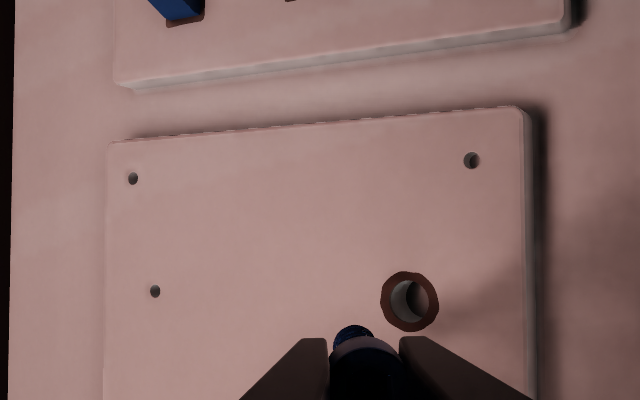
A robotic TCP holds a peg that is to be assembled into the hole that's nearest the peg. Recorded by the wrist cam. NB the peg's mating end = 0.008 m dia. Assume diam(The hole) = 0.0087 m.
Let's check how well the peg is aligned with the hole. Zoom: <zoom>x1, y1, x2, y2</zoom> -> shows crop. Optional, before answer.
<zoom>200, 90, 510, 400</zoom>
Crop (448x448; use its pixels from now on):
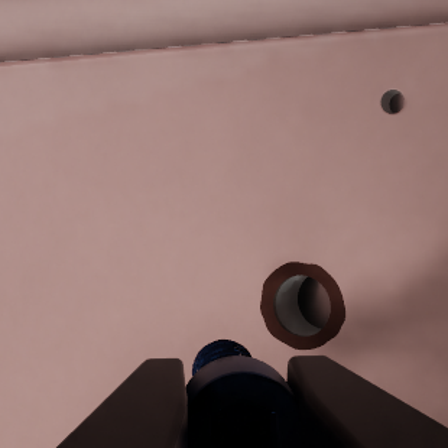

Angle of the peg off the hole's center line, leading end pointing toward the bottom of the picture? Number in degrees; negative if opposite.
-12

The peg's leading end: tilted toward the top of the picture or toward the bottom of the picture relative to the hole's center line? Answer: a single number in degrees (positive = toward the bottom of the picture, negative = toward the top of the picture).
-12
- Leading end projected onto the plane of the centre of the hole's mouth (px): (282, 350)
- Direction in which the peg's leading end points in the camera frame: [-0.02, -0.02, 1.00]
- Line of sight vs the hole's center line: 22°
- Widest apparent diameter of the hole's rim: 62 px
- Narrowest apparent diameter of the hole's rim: 56 px
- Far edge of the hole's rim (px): (274, 314)
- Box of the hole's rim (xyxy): [273, 275, 330, 336]
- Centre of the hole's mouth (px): (301, 305)
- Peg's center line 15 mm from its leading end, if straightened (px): (167, 388)
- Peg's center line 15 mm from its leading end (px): (232, 400)
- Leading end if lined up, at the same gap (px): (244, 319)

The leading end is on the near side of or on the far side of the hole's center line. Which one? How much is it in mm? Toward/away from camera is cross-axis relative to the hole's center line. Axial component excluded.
Far side, 5 mm

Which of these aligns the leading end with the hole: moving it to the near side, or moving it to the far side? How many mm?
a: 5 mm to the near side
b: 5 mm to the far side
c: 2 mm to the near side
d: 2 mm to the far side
a

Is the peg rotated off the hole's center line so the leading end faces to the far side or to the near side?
Far side

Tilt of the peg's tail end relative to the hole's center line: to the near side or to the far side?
Near side
